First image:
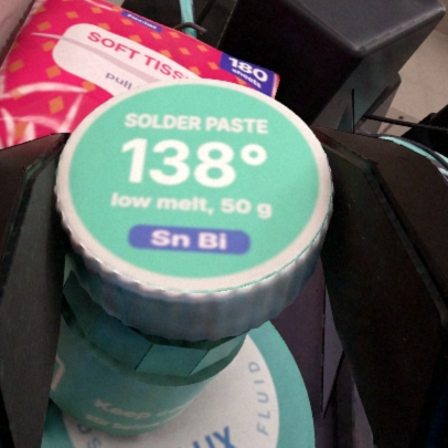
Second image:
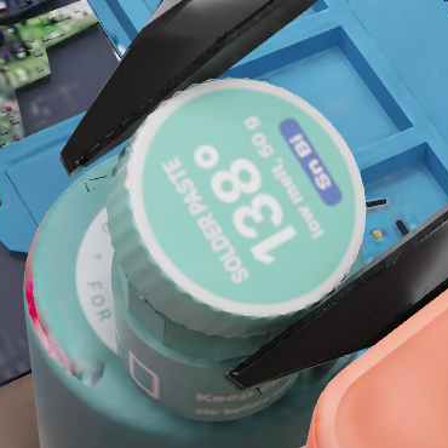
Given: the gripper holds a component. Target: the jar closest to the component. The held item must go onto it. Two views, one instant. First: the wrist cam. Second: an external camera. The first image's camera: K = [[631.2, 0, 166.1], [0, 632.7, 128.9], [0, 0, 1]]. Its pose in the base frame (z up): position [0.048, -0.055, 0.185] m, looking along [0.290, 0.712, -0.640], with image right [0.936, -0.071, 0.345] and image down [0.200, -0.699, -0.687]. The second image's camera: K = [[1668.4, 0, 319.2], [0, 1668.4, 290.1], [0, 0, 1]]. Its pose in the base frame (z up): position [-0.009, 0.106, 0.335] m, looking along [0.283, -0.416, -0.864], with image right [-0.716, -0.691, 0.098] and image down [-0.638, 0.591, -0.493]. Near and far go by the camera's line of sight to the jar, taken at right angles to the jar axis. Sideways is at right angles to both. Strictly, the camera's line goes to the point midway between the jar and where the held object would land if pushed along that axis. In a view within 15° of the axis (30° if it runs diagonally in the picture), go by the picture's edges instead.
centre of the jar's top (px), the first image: [174, 253]

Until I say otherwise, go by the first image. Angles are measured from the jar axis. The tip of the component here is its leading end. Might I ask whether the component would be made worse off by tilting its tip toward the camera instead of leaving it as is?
No

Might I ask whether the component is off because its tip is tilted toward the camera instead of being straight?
No
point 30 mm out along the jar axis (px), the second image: [230, 137]

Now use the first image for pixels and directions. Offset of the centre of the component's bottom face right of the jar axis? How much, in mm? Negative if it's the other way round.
-0.3
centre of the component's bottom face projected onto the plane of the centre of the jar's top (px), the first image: [171, 253]
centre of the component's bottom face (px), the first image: [191, 221]
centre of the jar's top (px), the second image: [220, 245]
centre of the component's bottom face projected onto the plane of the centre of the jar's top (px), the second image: [222, 247]

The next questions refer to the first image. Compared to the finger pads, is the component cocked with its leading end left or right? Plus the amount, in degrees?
0.1° right

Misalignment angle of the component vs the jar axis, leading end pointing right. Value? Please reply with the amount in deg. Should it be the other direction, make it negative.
16.9

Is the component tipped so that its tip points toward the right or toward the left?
Its tip points toward the right.
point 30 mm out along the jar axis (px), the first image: [257, 121]
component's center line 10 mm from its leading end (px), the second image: [246, 199]
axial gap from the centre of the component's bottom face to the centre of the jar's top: 8.5 mm
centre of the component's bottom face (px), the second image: [224, 218]
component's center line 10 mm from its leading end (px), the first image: [193, 178]
